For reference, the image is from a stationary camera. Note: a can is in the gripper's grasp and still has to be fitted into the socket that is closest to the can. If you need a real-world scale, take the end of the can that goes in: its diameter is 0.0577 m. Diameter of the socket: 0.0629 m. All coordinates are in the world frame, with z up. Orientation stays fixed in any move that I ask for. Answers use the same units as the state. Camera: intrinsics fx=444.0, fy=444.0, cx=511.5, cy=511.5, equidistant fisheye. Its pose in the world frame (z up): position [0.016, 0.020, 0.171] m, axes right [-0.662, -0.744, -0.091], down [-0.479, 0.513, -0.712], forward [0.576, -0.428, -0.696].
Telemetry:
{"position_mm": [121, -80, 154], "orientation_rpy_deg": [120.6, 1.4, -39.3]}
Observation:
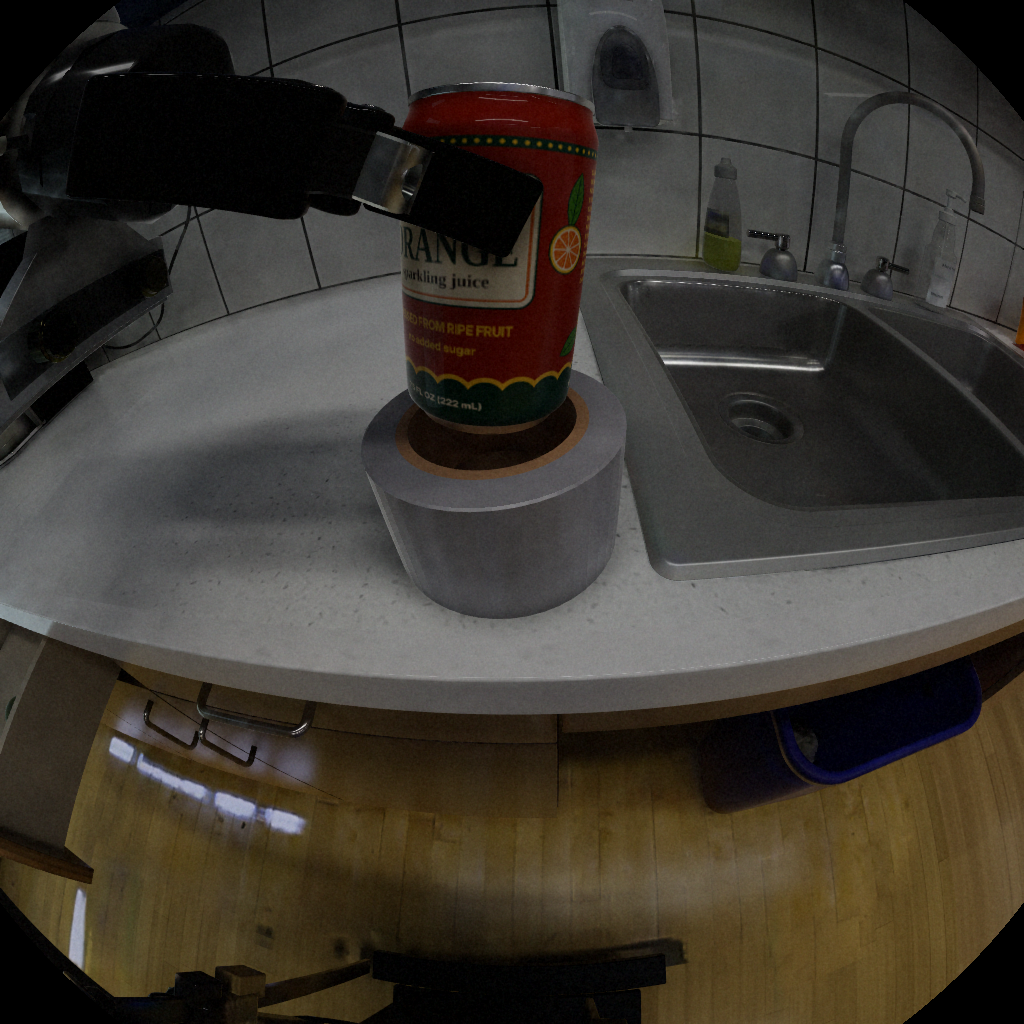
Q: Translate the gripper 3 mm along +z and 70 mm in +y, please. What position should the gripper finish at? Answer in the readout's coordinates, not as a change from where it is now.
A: [121, -10, 157]
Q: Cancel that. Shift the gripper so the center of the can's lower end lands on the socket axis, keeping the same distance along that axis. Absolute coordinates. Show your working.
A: Now at [121, -80, 154]
Move by [-3, 1, 0]
x: 121 - 3 = 118
y: -80 + 1 = -79
z: 154 + 0 = 154
Answer: [118, -79, 154]
